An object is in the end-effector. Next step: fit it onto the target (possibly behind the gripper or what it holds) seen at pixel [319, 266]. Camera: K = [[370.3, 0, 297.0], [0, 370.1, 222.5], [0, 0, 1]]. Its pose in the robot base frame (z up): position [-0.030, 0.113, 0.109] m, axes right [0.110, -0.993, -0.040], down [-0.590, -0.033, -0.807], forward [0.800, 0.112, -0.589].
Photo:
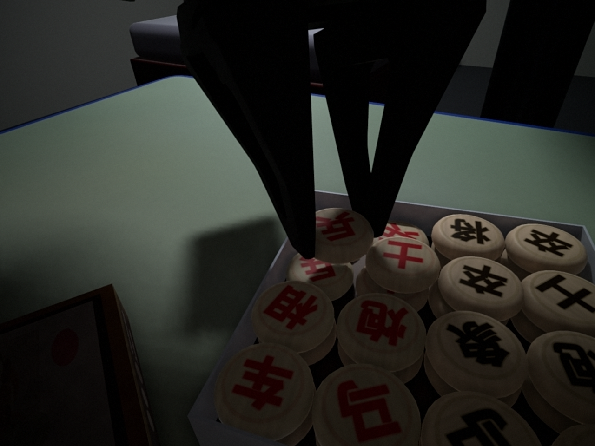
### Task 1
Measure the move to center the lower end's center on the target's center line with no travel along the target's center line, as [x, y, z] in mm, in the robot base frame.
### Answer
[-0.7, 6.1, 0.0]
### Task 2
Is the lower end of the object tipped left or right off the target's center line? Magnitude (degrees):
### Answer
left, 0.2°
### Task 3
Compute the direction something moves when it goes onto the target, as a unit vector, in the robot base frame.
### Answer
[0.00, 0.00, -1.00]
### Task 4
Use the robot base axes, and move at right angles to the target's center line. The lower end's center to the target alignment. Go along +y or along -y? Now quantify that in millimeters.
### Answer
+y, 6 mm
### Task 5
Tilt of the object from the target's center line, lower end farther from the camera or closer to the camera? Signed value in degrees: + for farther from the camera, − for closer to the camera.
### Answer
1.2
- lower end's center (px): (336, 242)
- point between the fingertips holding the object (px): (337, 242)
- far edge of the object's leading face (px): (335, 222)
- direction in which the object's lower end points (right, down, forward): [0.04, 0.79, 0.61]
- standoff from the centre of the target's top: 11 mm
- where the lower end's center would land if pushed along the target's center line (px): (335, 265)
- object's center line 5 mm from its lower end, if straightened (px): (336, 232)
